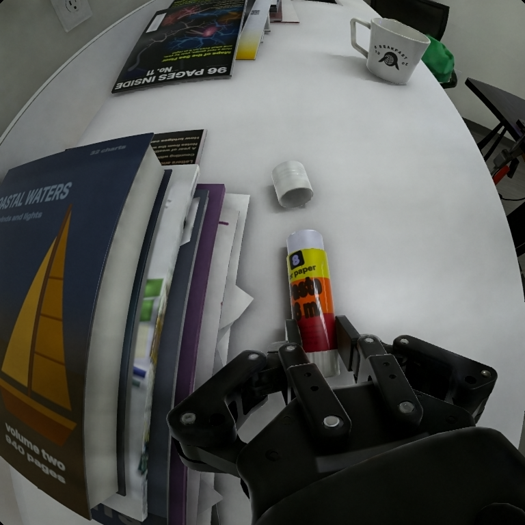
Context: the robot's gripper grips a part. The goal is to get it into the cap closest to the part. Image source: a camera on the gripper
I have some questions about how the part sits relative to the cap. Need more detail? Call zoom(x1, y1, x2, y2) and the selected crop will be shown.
zoom(190, 170, 460, 440)
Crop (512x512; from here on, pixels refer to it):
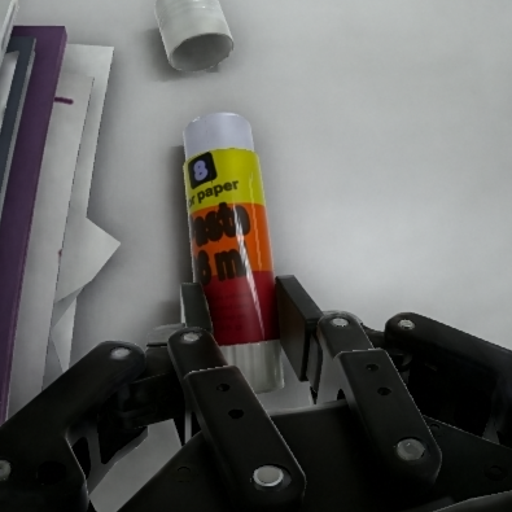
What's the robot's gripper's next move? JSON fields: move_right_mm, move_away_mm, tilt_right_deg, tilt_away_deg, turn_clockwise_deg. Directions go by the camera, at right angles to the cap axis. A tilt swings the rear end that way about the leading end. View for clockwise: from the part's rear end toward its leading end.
{"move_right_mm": 3.1, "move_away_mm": 0.1, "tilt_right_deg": 8, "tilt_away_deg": 2, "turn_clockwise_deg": 0}
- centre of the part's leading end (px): [216, 125]
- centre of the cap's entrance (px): [201, 53]
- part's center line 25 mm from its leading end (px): [223, 185]
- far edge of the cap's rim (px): [206, 68]
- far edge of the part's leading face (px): [219, 136]
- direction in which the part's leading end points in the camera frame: [-0.06, -0.94, 0.33]
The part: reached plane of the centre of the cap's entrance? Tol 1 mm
no
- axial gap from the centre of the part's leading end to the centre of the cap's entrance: 34.0 mm
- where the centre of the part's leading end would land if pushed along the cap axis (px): [194, 55]
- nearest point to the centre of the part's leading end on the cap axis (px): [223, 123]
